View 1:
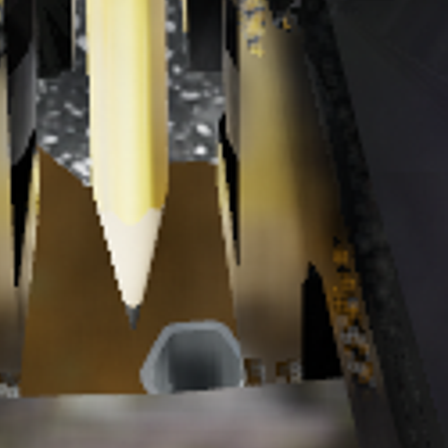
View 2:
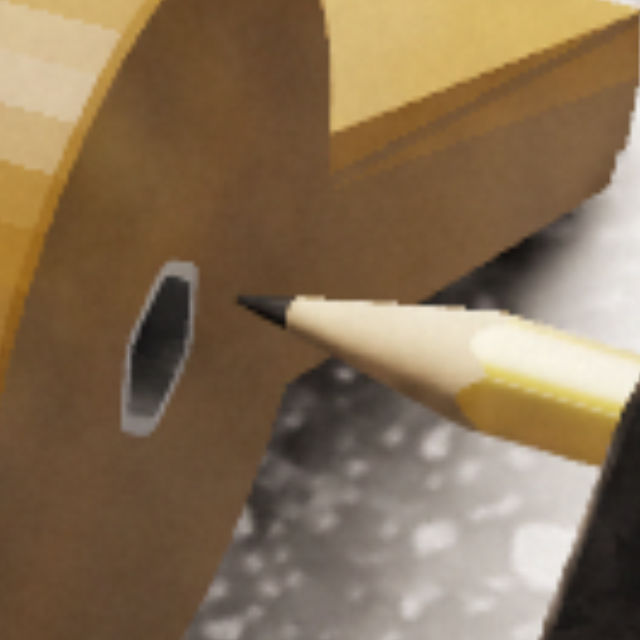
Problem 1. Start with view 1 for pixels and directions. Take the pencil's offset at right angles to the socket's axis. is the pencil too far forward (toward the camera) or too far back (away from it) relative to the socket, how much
too far back, 3.3 mm
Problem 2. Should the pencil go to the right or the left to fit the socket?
It should go to the right.
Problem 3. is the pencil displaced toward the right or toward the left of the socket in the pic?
toward the left
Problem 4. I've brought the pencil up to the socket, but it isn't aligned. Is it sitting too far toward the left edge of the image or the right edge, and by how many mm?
The left edge, 6.1 mm
